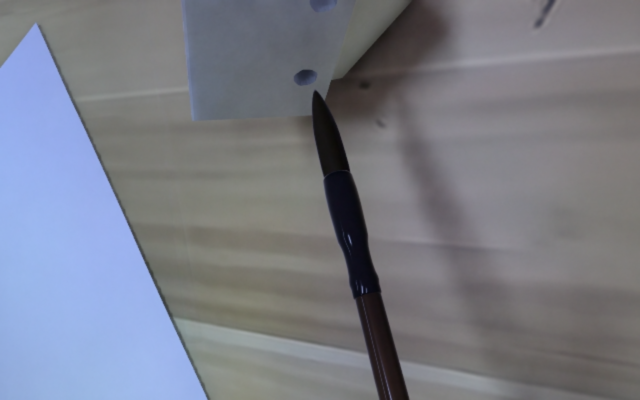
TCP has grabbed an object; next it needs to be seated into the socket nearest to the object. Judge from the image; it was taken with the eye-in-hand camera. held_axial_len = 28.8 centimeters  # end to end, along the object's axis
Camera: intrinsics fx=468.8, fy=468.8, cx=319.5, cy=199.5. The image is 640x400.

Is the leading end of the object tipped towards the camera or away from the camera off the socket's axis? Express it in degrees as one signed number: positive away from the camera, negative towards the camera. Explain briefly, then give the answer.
Leading end at x=314, y=89
50 mm back along its center line: x=348, y=219
If it were straight, that would be at x=346, y=220
The difference has a component of 0.6 px towards the camera
At about 1.19 px/mm, that's 0.6 / 1.19 = 0.5 mm
Its back end leans asin(0.5 / 50) = 1° that way, so its leading end points away from the camera
Answer: 1
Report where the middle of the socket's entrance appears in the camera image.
x=305, y=77
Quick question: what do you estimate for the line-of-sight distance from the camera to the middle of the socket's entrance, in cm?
17.0 cm
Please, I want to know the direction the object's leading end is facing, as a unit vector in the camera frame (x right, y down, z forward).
[-0.21, -0.88, 0.42]
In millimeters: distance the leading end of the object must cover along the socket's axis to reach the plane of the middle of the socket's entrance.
5.7 mm
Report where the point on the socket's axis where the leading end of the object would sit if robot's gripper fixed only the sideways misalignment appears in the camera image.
x=308, y=90
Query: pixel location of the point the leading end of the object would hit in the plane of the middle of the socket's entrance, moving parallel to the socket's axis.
x=311, y=77
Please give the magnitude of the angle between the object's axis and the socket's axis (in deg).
1
